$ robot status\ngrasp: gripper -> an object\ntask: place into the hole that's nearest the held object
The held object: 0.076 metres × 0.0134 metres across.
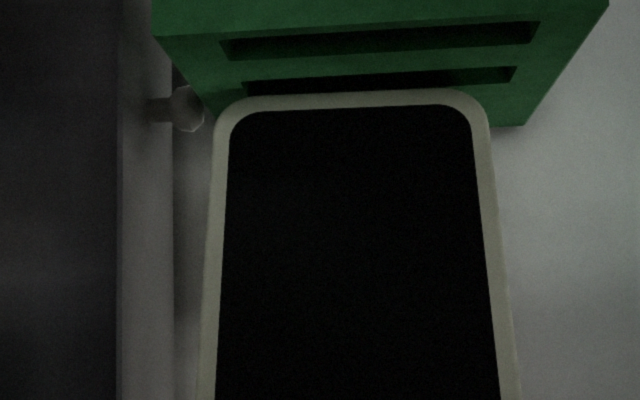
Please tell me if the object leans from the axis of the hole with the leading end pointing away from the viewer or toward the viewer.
away

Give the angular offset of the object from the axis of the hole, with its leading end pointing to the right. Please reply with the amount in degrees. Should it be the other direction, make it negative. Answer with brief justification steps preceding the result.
Leading end at (348, 103)
50 mm back along its center line: (353, 264)
If it were straight, that would be at (356, 276)
The difference has a component of 1.5 px to the left
At about 3.73 px/mm, that's 1.5 / 3.73 = 0.4 mm
Its rear end leans asin(0.4 / 50) = 0° that way
Answer: 0

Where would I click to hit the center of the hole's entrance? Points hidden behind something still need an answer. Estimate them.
(377, 82)

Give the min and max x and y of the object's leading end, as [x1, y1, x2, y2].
[236, 85, 461, 119]

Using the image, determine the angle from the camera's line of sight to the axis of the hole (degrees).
71°

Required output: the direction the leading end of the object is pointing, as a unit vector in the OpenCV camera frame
[0.00, -0.90, 0.45]

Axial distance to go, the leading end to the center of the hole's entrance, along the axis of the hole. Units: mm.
5.5 mm

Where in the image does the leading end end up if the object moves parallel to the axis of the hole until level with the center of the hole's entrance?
(348, 85)
